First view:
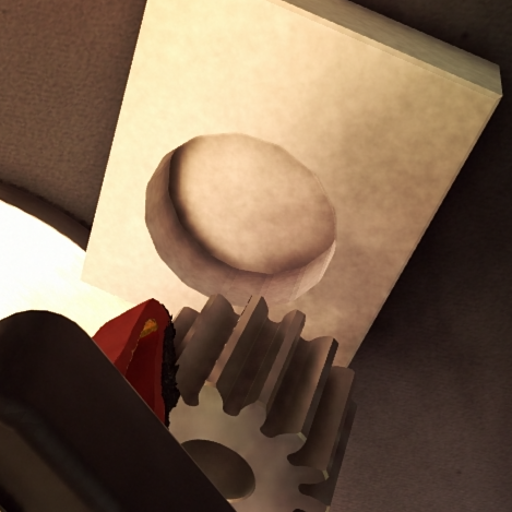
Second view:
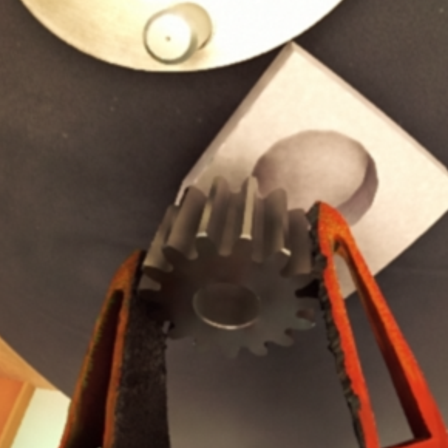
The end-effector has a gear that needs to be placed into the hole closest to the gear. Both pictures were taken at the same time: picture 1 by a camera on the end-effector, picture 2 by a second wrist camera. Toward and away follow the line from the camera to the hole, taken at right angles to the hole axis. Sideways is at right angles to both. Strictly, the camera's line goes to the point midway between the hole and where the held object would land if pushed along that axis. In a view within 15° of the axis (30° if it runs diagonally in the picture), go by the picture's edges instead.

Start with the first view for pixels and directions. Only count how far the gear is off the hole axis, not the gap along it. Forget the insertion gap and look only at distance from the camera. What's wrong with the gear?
Too far from the camera.
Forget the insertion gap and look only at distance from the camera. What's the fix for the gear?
Move it toward the camera.
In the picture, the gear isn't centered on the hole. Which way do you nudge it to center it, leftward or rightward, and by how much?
Leftward, 17.0 mm
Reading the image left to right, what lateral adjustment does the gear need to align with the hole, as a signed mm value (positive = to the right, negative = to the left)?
-17.0 mm
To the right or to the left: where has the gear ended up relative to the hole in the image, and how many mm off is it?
To the right, 17.0 mm
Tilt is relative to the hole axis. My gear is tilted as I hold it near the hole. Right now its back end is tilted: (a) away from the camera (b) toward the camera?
a
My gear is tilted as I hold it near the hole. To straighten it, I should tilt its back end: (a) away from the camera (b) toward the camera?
b
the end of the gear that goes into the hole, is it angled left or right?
right
